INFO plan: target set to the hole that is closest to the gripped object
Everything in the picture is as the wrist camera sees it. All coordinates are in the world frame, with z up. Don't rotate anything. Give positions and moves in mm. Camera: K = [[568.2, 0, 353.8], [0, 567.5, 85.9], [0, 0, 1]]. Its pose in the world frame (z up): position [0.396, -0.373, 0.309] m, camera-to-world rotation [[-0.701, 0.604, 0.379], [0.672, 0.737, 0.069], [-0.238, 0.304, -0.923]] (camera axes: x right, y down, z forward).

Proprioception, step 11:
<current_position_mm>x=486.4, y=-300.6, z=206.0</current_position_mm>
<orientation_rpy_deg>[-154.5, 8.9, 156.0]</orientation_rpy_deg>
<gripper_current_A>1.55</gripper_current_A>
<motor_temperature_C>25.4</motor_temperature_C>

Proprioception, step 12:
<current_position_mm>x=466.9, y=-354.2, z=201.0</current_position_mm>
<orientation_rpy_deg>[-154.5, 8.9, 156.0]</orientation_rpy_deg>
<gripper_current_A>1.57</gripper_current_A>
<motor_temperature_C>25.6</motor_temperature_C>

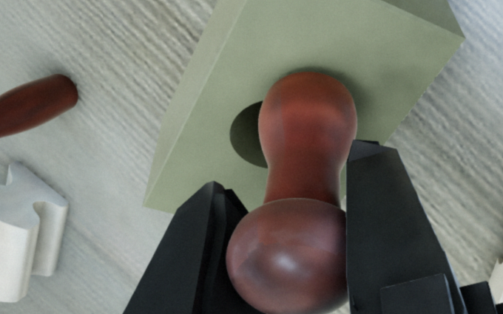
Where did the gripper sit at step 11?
x=486.4, y=-300.6, z=206.0
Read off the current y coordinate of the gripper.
-354.2
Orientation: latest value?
[-154.5, 8.9, 156.0]
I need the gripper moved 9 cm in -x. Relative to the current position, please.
x=-90.0, y=0.0, z=0.0
